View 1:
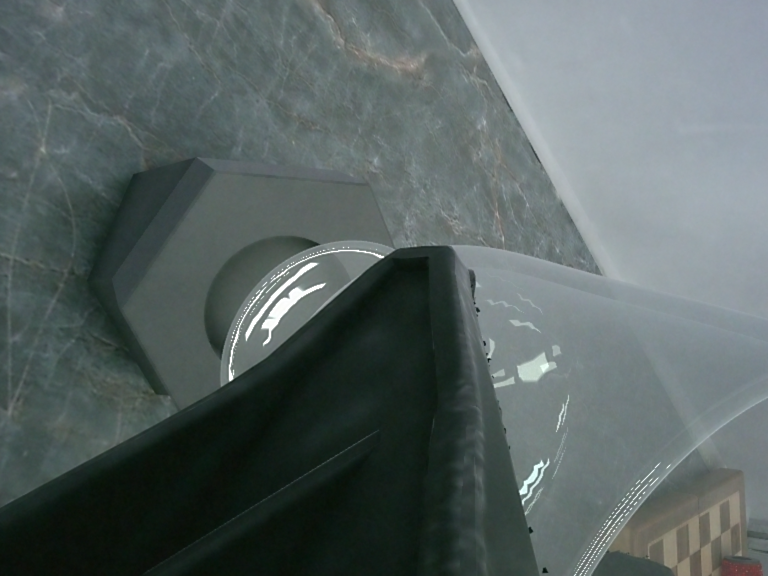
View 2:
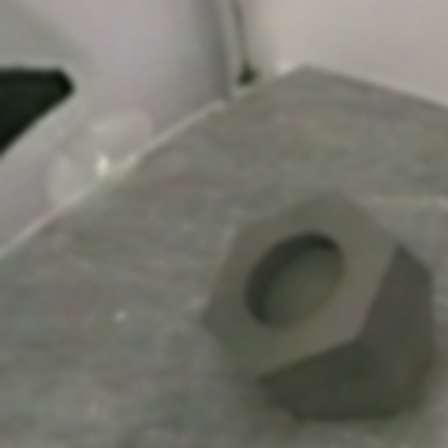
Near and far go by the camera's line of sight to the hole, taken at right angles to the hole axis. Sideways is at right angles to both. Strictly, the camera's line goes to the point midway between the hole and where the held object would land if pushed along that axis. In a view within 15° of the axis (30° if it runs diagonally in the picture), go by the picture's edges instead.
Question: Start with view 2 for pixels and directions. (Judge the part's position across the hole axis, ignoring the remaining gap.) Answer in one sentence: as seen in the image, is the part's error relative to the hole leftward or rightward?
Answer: Its error is leftward.

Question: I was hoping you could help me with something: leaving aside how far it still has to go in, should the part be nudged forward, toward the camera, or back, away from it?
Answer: forward

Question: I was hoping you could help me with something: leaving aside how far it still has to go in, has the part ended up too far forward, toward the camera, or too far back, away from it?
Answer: back

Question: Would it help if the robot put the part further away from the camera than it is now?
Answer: No

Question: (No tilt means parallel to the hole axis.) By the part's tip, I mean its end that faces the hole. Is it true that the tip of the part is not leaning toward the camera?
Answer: No

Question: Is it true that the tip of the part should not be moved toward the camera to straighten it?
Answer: Yes

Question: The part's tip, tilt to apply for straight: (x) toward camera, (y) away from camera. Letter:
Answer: y

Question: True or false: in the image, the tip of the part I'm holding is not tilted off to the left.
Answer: False

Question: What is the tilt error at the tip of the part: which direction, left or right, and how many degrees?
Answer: Left, 5°

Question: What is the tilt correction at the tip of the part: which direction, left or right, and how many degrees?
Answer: Right, 5°
